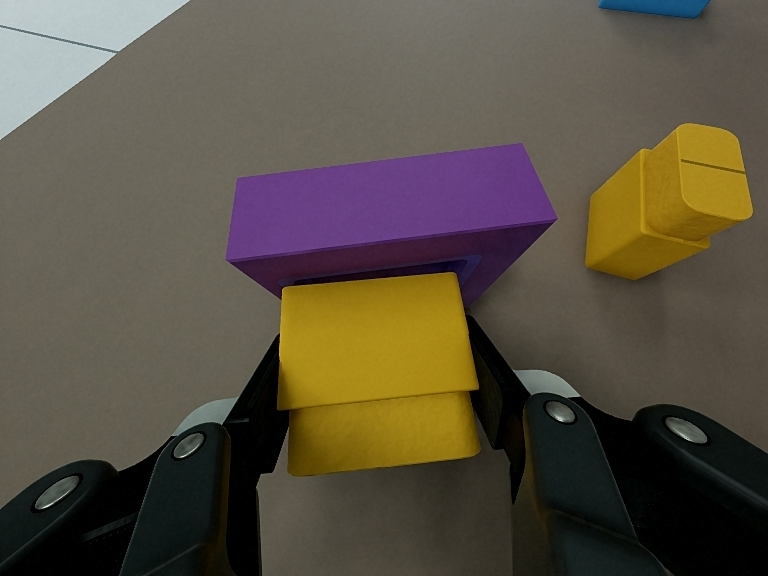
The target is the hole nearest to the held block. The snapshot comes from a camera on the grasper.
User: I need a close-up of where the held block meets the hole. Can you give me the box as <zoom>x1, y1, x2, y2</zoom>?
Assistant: <zoom>260, 180, 610, 530</zoom>
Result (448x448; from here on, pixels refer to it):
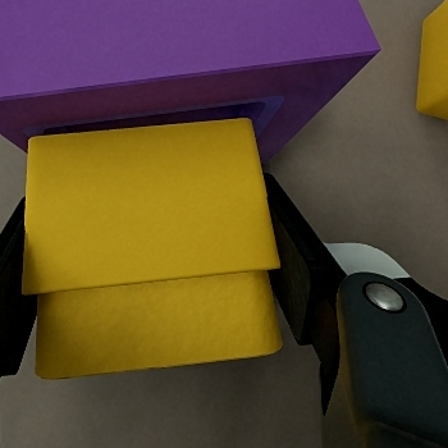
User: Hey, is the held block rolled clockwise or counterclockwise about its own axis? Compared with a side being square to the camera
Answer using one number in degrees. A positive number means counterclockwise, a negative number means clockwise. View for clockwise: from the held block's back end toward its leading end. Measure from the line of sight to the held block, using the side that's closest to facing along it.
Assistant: +1
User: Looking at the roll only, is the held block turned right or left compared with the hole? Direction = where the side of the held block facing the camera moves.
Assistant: Right
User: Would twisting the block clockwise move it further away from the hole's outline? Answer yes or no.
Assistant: Yes
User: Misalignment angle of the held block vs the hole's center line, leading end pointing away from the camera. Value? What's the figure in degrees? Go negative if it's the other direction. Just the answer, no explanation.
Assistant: 0
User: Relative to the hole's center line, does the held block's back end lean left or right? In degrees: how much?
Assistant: 1° left
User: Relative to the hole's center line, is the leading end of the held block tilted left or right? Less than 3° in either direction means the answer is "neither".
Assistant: neither
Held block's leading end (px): x=143, y=145
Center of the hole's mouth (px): x=156, y=136
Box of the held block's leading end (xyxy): [24, 116, 254, 167]
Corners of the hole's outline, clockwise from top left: x=39, y=129, x=268, y=100, x=243, y=141, x=73, y=162
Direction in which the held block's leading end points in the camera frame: [-0.10, -0.93, 0.36]
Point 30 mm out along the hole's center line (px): x=169, y=233
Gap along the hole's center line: 3 mm
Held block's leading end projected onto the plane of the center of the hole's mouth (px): x=142, y=137
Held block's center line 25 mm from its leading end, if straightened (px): x=152, y=226
